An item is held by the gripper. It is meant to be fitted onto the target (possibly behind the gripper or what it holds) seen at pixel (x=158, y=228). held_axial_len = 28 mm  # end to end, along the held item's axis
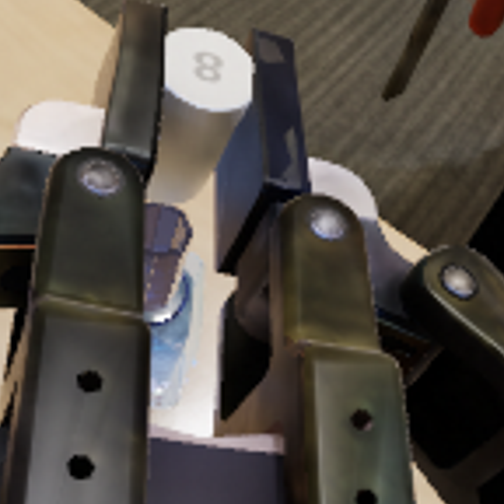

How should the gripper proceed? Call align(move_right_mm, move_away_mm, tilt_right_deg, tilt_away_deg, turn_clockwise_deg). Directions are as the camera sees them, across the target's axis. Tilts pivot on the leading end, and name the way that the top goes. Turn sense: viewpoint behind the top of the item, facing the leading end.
align(2.1, -3.6, -9, 1, 0)
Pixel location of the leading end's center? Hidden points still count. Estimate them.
(161, 163)
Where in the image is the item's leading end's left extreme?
(113, 147)
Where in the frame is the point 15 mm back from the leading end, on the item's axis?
(185, 114)
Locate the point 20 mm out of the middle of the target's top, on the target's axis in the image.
(172, 168)
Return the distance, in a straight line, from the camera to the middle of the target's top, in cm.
15.9 cm
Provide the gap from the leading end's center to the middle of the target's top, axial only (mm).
16.1 mm
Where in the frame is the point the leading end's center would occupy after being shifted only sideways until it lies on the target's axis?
(169, 181)
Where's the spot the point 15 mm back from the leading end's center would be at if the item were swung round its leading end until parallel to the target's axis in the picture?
(172, 109)
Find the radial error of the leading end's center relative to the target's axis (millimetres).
4.1 mm
